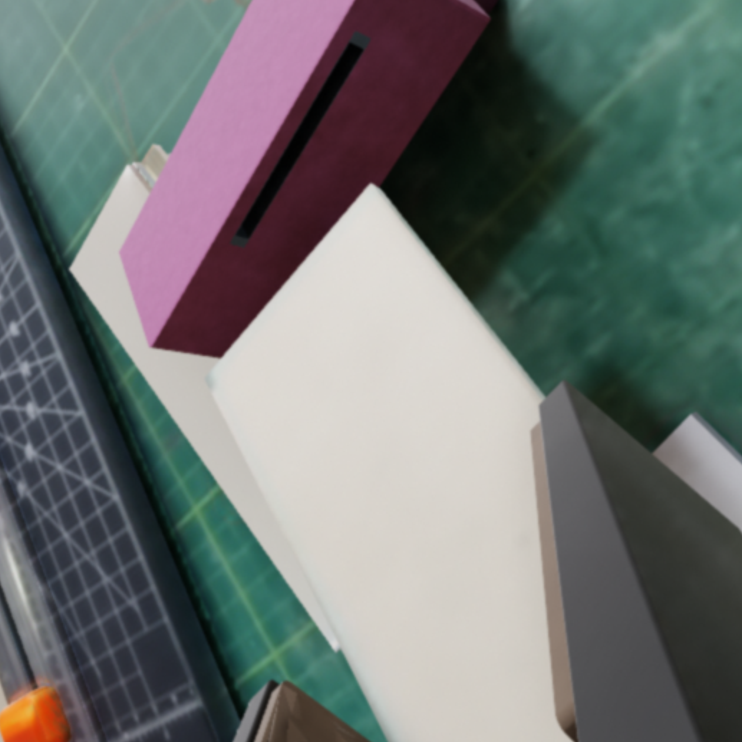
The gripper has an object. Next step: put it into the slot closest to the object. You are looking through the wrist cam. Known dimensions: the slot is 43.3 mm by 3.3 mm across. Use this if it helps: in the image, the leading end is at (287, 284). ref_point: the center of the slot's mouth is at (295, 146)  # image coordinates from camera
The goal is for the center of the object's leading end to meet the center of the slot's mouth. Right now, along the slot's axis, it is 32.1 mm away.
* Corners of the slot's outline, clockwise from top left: (349, 41), (364, 48), (249, 238), (234, 235)
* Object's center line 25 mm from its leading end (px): (357, 393)
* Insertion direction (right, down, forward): [-0.42, -0.68, 0.60]
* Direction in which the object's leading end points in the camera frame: [-0.49, -0.65, 0.58]
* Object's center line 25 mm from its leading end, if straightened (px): (342, 400)
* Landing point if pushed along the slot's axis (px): (231, 167)

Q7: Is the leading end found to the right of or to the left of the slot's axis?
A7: Left

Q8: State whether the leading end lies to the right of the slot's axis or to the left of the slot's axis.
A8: Left

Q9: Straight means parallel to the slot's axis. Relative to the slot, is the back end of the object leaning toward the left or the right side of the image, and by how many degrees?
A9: Toward the right side, 5 degrees

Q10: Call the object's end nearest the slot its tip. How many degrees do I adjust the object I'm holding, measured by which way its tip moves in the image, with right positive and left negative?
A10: 5°

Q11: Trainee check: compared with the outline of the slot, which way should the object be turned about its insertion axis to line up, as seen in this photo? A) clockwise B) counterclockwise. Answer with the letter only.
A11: B

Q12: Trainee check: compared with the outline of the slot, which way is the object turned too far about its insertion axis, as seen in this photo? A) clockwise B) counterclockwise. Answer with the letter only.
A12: A
